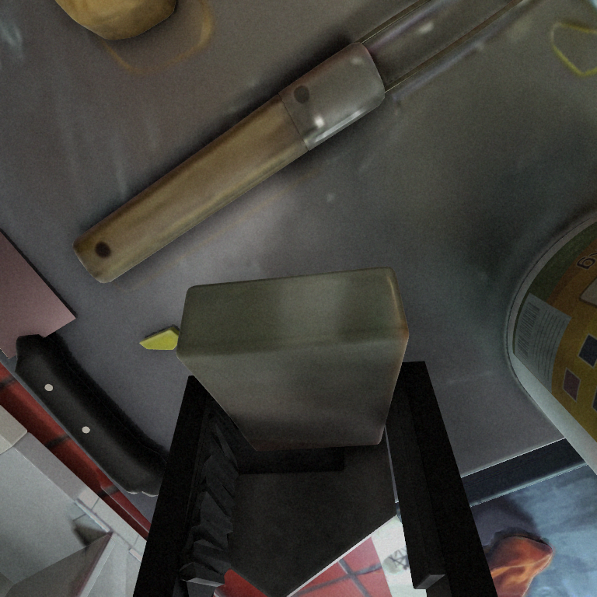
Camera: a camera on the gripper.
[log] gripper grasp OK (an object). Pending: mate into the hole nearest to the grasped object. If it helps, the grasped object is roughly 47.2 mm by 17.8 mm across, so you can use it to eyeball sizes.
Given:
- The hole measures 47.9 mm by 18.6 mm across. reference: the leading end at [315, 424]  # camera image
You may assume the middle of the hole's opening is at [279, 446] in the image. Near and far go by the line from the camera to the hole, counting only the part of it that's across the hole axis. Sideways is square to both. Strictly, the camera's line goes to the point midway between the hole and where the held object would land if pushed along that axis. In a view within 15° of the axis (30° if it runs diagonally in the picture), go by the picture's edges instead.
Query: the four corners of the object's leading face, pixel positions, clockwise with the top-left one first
[256, 406], [372, 398], [379, 445], [254, 452]
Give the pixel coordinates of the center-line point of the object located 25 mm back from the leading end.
[309, 402]
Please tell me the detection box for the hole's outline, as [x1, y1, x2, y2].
[214, 418, 345, 475]
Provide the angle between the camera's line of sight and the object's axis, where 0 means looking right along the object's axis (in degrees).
16
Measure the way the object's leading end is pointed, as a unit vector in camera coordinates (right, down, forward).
[0.11, 0.56, 0.82]
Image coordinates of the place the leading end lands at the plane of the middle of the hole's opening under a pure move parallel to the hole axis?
[315, 425]
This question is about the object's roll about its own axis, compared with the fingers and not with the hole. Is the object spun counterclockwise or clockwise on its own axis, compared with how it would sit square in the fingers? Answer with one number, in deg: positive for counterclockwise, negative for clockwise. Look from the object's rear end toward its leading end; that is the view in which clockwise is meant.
0
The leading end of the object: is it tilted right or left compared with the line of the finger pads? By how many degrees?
0°
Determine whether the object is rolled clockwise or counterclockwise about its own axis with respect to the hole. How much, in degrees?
1° counterclockwise
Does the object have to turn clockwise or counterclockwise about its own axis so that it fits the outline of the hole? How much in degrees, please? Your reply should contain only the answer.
1° clockwise
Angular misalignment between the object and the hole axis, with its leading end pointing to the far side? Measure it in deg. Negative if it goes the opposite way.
1
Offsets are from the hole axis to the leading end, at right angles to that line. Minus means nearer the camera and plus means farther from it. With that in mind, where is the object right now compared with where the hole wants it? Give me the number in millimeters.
+1.5 mm
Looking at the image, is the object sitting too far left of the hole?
No
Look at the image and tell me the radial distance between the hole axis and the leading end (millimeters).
15.5
